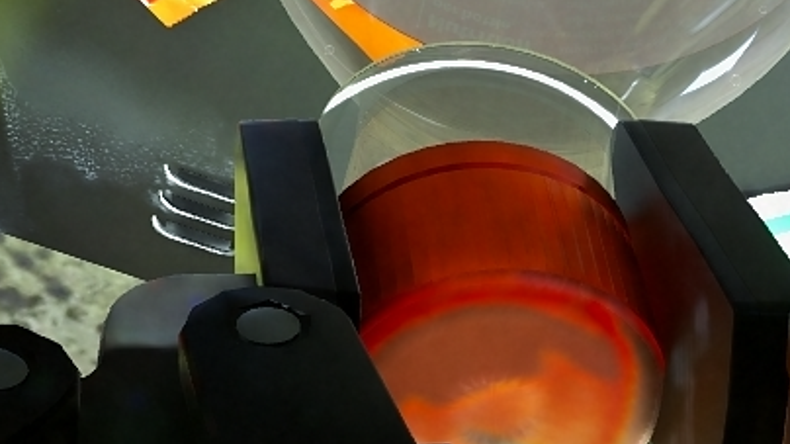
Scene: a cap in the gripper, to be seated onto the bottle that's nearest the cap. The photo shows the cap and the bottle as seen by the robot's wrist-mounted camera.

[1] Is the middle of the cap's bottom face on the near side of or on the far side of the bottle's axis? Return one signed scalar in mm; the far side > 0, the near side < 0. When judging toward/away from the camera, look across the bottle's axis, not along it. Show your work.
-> Leading end at (466, 272), bottle at (482, 189)
Gap along the axis ≈ 10.4 mm
Pushed straight on, it lands at (480, 192)
Its miss has a component of 3.1 px to the far side
Scale that way ≈ 7.68 px/mm
Offset = 3.1 / 7.68 = 0.4 mm
Answer: 0.4
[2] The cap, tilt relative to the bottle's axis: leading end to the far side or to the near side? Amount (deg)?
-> 7 degrees to the far side
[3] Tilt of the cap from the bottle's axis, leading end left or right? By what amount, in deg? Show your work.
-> Leading end at (466, 272)
10 mm back along its center line: (481, 351)
If it were straight, that would be at (451, 357)
The difference has a component of 28.8 px right
At about 11.98 px/mm, that's 28.8 / 11.98 = 2.4 mm
Its back end leans asin(2.4 / 10) = 14° that way, so its leading end points left
Answer: 14 degrees left
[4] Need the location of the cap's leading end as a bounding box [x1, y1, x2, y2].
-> [302, 140, 631, 391]
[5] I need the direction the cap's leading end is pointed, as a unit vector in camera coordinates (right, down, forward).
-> [0.01, -0.53, 0.85]
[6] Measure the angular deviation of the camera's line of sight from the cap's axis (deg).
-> 42
